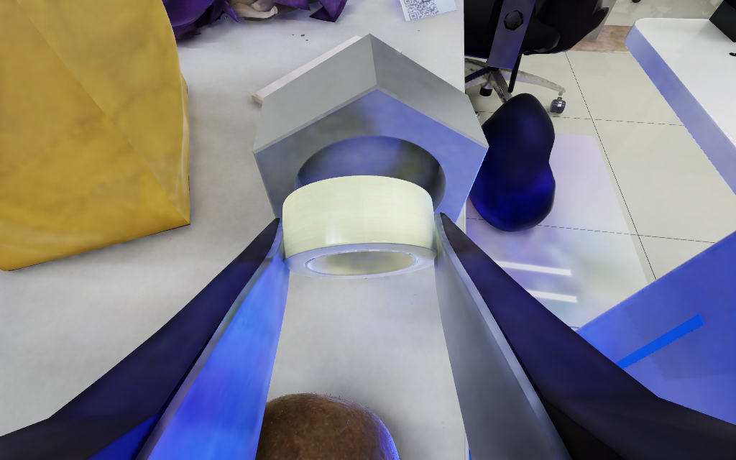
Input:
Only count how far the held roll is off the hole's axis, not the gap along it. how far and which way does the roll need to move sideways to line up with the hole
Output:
4 mm right
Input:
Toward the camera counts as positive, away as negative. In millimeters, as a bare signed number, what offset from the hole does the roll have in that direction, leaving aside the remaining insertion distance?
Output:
5
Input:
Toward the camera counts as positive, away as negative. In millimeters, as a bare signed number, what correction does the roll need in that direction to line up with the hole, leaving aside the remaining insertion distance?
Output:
-5
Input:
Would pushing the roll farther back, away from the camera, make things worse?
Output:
No
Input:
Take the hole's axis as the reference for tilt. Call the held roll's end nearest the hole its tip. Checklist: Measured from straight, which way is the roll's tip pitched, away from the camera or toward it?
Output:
The tip is pitched 16.3° toward the camera.
